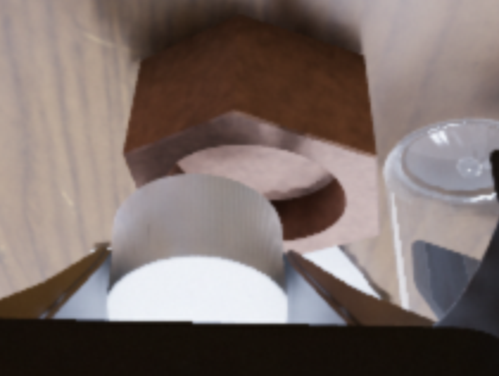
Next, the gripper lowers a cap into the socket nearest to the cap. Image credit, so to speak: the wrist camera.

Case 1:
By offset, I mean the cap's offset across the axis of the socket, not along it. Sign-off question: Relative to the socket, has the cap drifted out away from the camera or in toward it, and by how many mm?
In toward the camera, 5.6 mm
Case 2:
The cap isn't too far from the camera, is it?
No, it isn't.
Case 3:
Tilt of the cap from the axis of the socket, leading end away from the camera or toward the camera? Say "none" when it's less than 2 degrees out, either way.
Away
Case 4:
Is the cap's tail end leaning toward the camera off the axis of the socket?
Yes
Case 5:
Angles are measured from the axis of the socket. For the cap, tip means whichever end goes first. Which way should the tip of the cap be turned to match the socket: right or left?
Right
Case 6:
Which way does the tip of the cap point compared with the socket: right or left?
Left
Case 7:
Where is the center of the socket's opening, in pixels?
x=254, y=196
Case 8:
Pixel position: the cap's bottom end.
x=196, y=231
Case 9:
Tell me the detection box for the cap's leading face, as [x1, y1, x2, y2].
[112, 172, 281, 284]
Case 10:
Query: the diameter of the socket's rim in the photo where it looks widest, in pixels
182
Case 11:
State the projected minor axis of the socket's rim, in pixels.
95
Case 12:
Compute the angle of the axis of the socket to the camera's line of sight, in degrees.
62
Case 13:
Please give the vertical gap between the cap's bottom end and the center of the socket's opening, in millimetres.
12.2
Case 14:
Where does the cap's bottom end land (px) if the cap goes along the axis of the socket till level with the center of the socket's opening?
x=201, y=178
